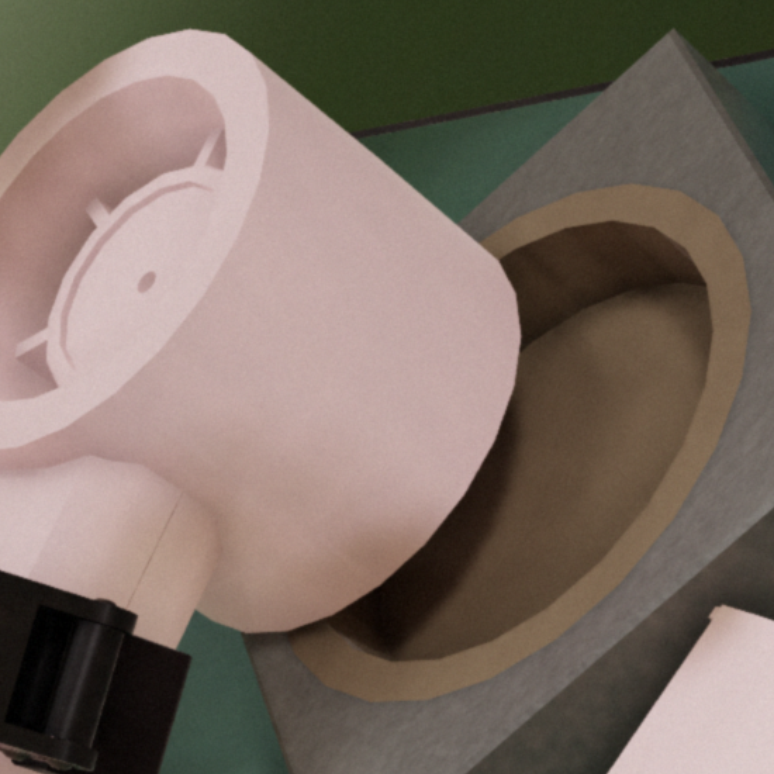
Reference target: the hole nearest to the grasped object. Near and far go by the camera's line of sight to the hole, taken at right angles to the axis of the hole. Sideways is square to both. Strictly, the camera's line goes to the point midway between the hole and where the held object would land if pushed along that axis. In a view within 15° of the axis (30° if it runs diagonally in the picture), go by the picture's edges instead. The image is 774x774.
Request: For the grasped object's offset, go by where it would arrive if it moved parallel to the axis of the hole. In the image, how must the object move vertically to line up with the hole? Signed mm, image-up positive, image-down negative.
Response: +12.5 mm

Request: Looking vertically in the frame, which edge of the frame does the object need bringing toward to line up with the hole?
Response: The top edge

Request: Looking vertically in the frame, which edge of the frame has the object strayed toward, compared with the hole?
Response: The bottom edge

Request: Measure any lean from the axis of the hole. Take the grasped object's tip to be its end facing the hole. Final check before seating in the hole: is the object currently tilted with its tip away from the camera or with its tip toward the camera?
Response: It is tilted with its tip 2° away from the camera.

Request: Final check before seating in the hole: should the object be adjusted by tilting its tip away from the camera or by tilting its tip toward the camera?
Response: It should be adjusted by tilting its tip 2° toward the camera.

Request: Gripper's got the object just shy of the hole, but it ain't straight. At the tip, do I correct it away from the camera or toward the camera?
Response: Toward

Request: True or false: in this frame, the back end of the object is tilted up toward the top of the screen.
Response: False

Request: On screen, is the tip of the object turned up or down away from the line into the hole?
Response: up

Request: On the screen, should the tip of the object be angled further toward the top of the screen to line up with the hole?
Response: No

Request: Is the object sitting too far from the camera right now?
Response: Yes

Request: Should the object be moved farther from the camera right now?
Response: No
